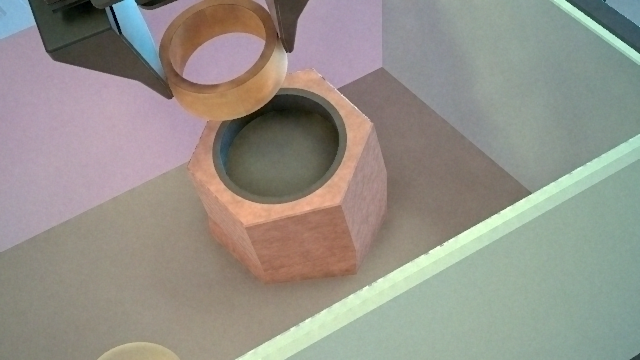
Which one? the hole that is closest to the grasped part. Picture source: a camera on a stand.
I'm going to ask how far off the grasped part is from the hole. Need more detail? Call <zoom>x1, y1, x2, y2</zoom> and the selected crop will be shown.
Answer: <zoom>60, 0, 400, 340</zoom>
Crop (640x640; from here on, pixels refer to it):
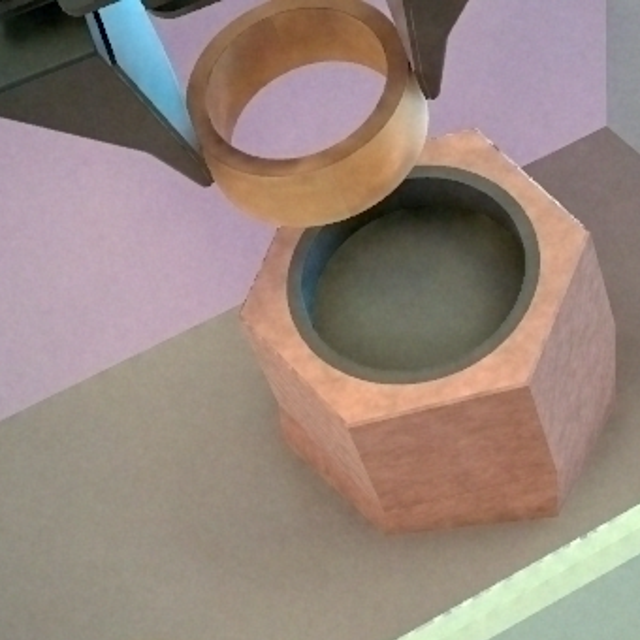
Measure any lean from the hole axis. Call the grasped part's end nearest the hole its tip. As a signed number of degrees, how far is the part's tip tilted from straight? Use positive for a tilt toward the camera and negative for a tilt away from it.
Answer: +2°
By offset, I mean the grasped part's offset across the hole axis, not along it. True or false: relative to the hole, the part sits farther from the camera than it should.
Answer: True
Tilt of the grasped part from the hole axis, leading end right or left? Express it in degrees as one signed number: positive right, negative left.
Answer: 1
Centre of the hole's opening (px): (412, 272)
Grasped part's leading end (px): (318, 134)
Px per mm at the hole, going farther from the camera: 4.5
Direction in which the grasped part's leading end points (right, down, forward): [0.21, 0.53, 0.82]
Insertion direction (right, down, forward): [0.17, 0.51, 0.84]
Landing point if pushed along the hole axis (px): (350, 216)
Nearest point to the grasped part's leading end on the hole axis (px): (383, 192)
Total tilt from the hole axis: 3°
